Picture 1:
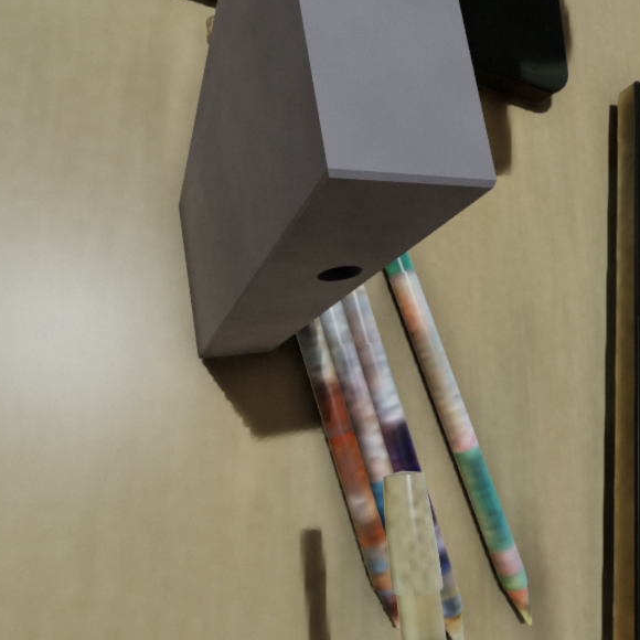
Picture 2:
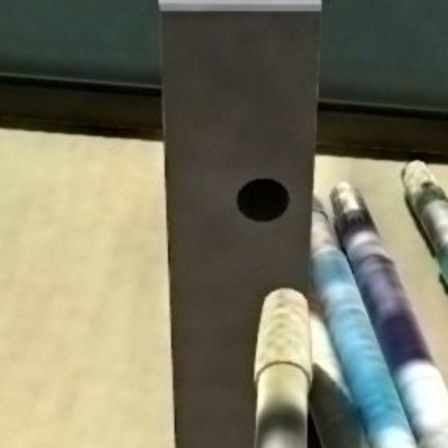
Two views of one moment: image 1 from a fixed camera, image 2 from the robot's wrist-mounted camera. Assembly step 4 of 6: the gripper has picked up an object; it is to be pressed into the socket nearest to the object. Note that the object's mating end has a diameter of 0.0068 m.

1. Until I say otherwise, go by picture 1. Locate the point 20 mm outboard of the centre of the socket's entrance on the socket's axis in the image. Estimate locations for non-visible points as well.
(360,398)
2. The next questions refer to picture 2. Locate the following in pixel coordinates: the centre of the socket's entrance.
(263,200)
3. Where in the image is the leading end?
(285,304)
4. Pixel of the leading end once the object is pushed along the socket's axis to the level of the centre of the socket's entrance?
(270,154)
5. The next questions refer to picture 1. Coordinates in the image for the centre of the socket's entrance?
(339,273)
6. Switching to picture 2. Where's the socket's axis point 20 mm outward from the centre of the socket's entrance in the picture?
(271,293)
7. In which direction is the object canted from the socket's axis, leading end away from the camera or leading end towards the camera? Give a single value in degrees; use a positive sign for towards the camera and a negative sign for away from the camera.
-4
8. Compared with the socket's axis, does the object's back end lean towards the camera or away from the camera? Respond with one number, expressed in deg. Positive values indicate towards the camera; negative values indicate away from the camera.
4
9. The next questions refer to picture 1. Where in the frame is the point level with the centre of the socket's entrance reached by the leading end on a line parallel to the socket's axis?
(365,256)
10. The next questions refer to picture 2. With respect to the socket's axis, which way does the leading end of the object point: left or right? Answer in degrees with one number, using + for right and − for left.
5
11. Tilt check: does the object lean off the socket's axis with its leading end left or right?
Right
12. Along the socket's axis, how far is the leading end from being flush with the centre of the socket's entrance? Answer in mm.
31.0 mm
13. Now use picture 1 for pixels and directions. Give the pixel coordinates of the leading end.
(402,470)
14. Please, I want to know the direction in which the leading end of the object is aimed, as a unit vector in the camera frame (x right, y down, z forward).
[-0.11, -0.97, 0.21]
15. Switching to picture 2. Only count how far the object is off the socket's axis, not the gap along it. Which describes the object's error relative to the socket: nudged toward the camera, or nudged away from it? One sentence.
It's nudged toward the camera.
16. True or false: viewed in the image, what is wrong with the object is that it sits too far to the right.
True
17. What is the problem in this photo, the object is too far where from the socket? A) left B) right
B
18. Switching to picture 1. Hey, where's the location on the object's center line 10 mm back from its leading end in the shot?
(412,546)
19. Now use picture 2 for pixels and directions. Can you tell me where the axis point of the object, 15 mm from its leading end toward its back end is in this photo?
(283,381)
